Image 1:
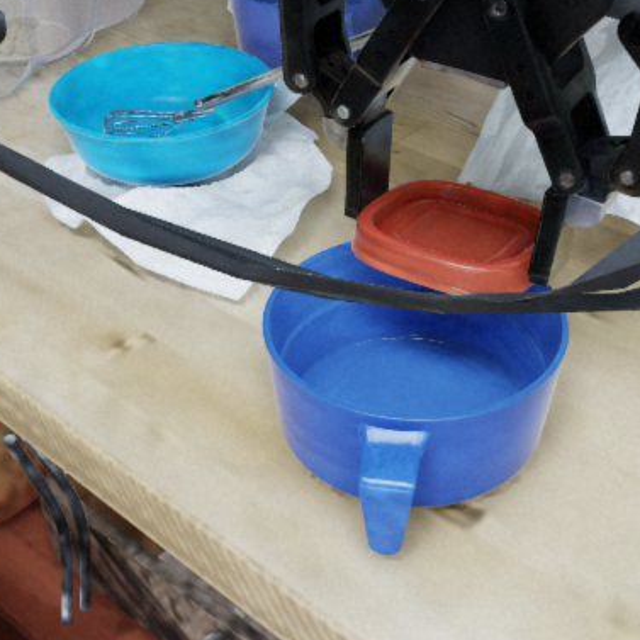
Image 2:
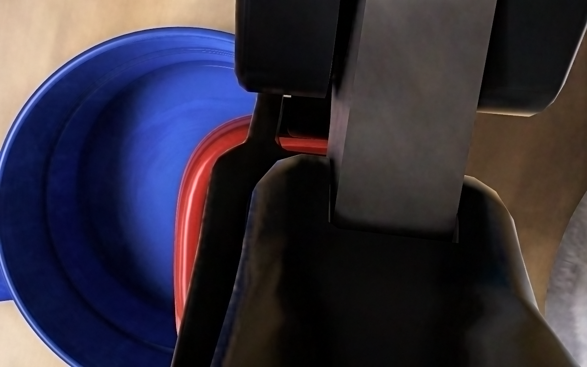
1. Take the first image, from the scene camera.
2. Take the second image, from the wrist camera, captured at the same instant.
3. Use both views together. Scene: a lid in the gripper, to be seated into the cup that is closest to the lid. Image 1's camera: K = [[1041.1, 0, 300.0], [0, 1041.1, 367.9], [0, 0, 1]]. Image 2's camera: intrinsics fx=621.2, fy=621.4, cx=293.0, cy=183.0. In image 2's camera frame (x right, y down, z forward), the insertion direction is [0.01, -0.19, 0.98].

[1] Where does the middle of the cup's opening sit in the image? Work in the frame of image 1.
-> (413, 316)
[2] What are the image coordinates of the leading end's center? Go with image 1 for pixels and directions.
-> (456, 250)
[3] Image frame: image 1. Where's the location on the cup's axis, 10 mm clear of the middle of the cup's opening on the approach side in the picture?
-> (414, 293)
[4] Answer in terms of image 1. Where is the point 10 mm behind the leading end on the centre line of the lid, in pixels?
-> (460, 225)
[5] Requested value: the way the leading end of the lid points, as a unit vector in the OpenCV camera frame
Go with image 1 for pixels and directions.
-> [-0.07, 0.83, 0.56]
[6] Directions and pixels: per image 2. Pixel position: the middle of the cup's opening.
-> (185, 228)
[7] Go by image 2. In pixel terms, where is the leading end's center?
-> (303, 250)
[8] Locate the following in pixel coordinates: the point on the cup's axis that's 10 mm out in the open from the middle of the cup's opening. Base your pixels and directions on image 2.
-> (178, 238)
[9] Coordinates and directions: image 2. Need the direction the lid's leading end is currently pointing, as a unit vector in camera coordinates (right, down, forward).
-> [-0.13, -0.23, 0.96]
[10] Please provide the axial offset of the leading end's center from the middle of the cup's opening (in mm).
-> 9 mm
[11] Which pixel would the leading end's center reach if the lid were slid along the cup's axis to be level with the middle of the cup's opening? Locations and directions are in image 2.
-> (303, 240)
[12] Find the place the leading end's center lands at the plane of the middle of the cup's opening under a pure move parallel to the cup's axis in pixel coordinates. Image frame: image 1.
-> (454, 270)
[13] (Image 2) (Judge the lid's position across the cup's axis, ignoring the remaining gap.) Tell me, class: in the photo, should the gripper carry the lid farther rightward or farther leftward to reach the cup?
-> It should carry it farther leftward.
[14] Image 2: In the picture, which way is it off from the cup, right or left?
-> right
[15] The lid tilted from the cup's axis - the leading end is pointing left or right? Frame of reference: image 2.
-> left
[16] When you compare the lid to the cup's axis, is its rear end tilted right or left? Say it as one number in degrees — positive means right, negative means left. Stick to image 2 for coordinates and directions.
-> 9
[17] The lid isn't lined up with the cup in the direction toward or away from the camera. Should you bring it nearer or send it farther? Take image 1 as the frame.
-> Nearer
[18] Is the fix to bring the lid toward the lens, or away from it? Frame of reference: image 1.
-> Toward the lens, 30 mm.
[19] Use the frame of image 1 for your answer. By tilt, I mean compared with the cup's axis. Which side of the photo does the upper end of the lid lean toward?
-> The right.
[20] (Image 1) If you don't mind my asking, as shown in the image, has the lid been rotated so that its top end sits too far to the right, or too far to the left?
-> Its top end sits 5° too far to the right.
